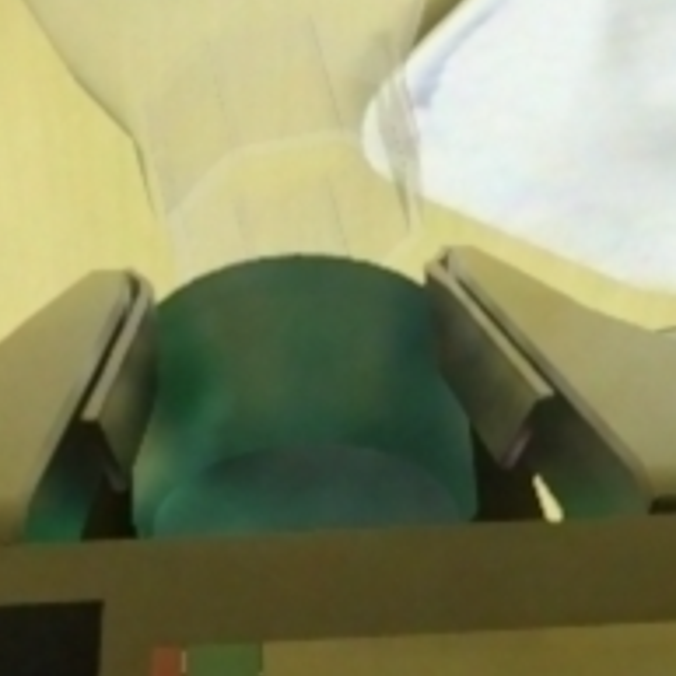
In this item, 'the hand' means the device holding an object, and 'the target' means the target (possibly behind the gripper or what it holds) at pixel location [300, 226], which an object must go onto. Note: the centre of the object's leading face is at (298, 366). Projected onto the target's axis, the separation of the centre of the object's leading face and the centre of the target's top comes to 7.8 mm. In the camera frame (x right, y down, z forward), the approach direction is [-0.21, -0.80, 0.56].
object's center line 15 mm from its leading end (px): (304, 499)
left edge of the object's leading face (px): (130, 387)
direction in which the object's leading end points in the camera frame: [-0.05, -0.81, 0.59]
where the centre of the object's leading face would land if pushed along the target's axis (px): (283, 303)
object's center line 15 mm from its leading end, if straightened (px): (330, 497)
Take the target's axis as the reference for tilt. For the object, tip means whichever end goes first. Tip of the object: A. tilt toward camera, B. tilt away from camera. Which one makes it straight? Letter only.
A
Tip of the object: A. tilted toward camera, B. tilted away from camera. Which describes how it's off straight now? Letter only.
B
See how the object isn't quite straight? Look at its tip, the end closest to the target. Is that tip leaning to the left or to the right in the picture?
Right
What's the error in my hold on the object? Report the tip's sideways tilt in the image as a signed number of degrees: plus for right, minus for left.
9°
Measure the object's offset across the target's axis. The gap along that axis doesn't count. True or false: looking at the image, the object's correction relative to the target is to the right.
True
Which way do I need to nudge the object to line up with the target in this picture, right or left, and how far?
Right, 3.2 mm
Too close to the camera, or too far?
Too far.
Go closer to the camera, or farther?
Closer.
